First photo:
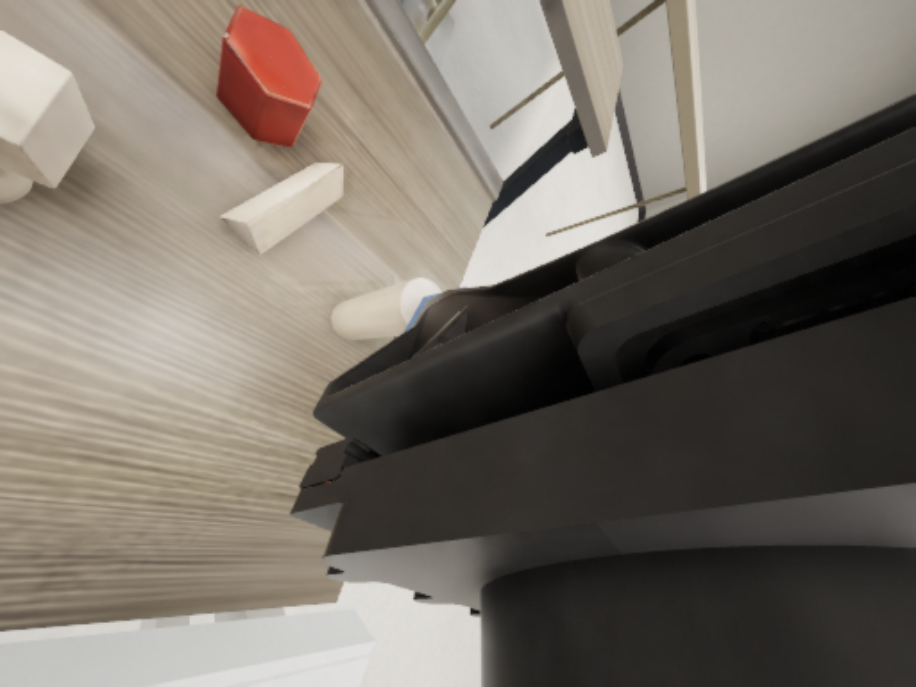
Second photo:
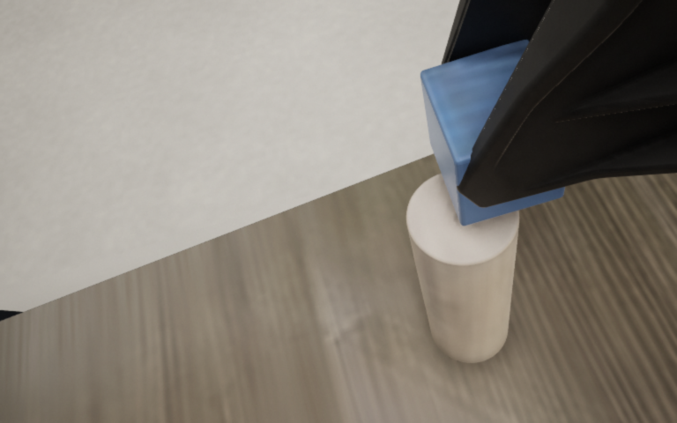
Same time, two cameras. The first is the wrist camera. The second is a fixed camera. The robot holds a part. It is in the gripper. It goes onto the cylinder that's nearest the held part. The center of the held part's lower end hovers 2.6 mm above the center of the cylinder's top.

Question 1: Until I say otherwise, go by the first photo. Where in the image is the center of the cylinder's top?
(425, 305)
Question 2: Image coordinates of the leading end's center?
(431, 335)
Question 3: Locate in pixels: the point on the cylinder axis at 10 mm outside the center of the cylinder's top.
(438, 303)
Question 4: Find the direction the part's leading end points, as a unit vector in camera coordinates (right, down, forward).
[-0.72, 0.03, 0.69]
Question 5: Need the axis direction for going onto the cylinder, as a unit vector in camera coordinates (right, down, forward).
[-0.71, 0.03, 0.70]
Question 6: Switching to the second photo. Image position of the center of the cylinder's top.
(461, 214)
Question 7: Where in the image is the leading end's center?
(493, 168)
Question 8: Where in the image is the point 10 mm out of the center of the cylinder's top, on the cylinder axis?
(460, 194)
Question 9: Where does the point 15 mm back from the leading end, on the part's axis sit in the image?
(493, 134)
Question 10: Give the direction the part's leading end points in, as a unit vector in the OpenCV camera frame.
[0.22, 0.50, 0.83]
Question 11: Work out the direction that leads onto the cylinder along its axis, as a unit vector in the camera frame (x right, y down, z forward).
[0.21, 0.50, 0.84]
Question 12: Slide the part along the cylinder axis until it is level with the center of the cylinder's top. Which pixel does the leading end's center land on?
(493, 173)
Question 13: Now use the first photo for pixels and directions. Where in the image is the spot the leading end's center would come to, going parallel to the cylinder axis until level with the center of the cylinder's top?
(428, 335)
